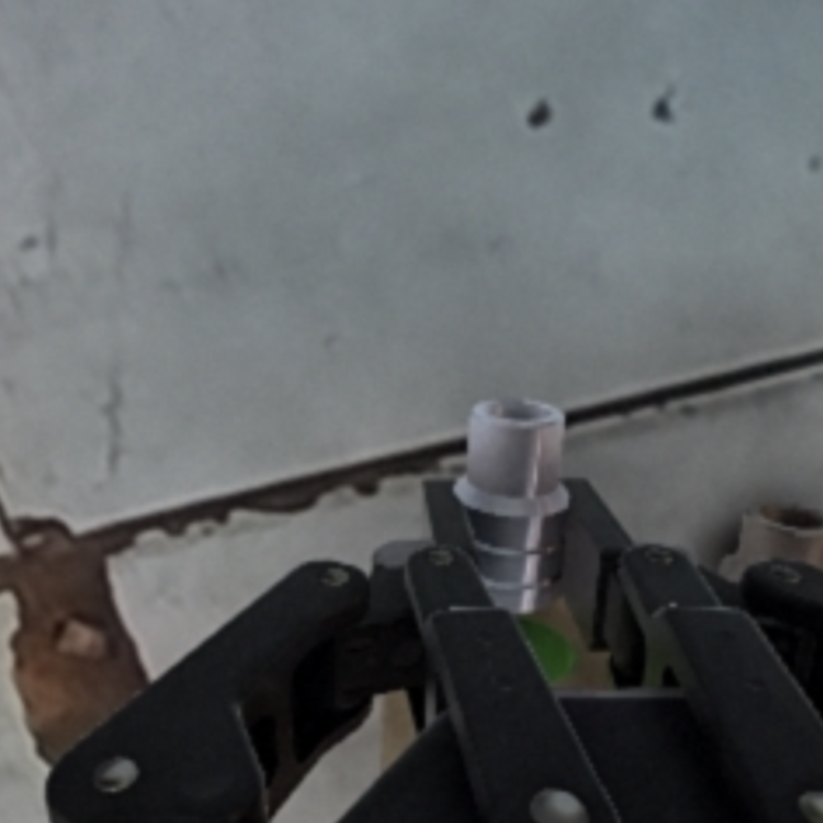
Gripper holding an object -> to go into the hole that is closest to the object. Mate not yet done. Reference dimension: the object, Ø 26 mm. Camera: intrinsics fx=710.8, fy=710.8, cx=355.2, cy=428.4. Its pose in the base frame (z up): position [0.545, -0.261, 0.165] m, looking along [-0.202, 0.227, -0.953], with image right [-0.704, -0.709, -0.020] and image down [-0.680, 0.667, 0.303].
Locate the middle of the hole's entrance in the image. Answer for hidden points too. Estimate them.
(516, 648)
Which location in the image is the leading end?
(504, 584)
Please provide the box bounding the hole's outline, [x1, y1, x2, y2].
[461, 617, 573, 683]
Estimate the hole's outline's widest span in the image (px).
113 px
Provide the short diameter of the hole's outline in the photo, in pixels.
63 px
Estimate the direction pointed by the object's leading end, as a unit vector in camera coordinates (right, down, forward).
[0.00, 0.95, 0.31]
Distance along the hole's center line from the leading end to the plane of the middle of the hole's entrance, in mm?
19 mm
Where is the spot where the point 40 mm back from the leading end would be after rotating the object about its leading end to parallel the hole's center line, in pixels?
(517, 420)
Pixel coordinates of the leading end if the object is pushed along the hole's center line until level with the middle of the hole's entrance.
(499, 655)
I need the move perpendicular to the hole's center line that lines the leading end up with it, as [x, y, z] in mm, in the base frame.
[-3.4, -3.4, -3.2]
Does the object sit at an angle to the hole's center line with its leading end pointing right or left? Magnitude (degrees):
0°
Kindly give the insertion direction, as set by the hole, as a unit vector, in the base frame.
[-0.71, 0.71, 0.00]
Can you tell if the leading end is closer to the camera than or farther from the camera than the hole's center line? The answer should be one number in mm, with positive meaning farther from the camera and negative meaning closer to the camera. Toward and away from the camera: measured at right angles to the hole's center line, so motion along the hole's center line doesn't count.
-4
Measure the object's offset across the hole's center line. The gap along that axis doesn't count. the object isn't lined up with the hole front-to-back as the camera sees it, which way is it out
forward, toward the camera
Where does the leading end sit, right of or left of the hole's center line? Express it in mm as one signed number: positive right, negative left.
-4
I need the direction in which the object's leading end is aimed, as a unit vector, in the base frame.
[-0.71, 0.70, 0.00]
